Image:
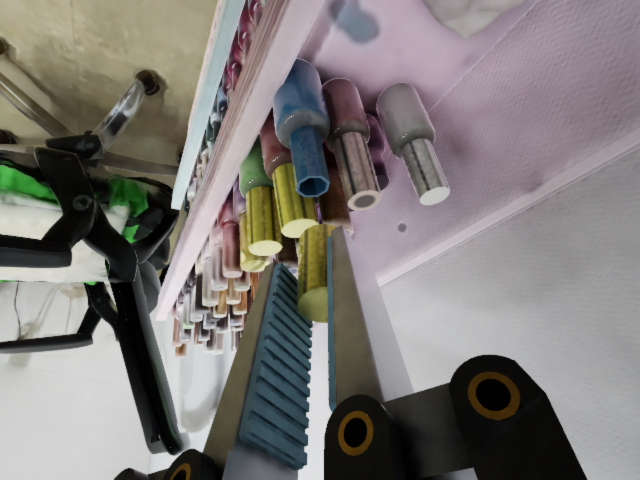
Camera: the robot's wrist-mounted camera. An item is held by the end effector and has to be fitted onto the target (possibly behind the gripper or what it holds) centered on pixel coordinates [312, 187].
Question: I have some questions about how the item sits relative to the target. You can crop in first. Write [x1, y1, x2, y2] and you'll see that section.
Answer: [180, 160, 400, 380]
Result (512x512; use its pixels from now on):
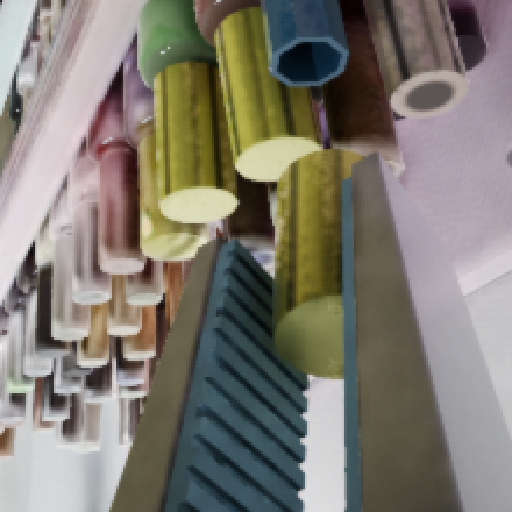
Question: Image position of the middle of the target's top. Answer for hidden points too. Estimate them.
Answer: [309, 62]
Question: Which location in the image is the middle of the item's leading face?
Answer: [331, 191]
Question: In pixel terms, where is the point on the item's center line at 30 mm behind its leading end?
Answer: [339, 314]
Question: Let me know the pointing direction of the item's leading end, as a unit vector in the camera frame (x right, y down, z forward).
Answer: [-0.03, -0.63, 0.77]
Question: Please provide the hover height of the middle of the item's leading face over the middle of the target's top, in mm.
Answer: 25.9 mm
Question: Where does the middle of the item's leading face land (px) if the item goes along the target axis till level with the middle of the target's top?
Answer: [313, 83]
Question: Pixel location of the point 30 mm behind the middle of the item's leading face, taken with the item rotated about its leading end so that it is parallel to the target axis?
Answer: [358, 346]
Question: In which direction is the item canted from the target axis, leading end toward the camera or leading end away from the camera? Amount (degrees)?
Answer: away, 22°
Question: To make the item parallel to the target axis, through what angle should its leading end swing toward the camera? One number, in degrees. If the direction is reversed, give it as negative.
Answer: 22
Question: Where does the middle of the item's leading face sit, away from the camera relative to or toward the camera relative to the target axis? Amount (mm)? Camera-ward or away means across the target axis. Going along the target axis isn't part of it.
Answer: away, 6.8 mm
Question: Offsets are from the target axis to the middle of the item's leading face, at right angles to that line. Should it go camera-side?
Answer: Yes.
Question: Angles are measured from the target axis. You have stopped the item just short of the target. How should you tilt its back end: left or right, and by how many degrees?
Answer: Right, 4°
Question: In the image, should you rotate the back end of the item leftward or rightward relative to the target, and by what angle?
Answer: Rightward, 4°
